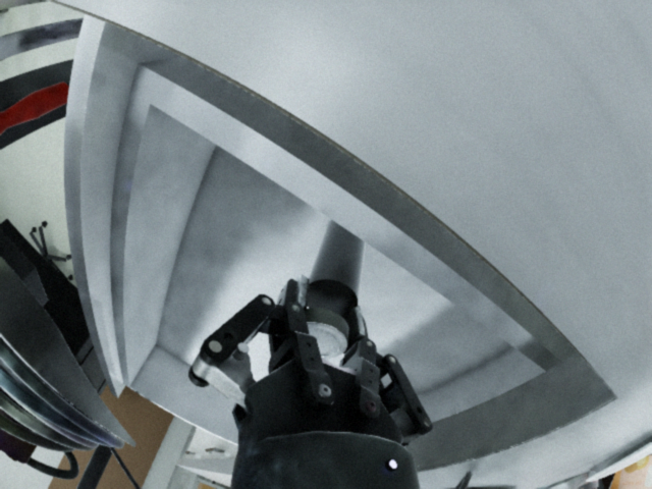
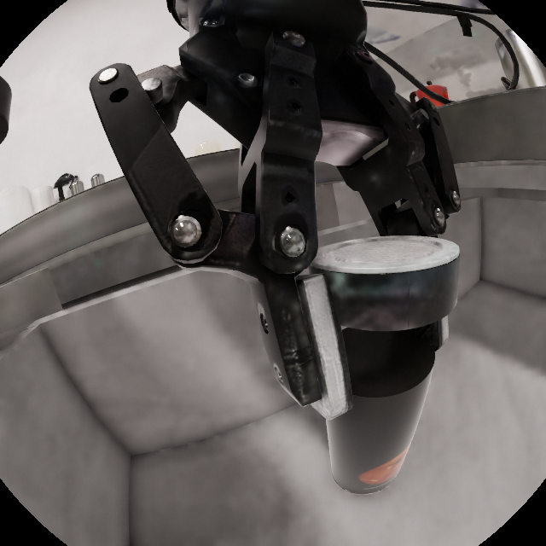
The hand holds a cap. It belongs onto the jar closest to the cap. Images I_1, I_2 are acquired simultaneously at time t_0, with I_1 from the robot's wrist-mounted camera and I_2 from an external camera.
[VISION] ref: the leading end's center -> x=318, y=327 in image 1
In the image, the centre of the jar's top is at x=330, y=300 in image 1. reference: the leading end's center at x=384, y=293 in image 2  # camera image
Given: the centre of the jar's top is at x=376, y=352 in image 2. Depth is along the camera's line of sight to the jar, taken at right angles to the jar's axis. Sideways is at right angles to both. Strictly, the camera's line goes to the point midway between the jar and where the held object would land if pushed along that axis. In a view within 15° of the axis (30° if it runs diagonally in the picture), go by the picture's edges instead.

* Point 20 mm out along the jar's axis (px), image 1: x=325, y=321
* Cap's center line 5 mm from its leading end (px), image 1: x=317, y=333
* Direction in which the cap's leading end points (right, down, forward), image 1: [0.12, -0.58, 0.80]
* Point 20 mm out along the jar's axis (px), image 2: x=376, y=298
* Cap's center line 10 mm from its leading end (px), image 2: x=383, y=257
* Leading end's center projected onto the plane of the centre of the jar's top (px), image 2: x=384, y=360
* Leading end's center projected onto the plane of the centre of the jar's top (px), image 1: x=325, y=302
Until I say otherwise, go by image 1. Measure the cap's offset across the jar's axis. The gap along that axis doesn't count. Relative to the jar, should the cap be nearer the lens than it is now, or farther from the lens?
Nearer
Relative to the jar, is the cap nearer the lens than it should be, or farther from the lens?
Farther
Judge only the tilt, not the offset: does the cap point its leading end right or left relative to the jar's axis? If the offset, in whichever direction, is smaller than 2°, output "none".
Left
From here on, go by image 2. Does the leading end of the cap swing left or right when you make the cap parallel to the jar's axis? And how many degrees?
1° right
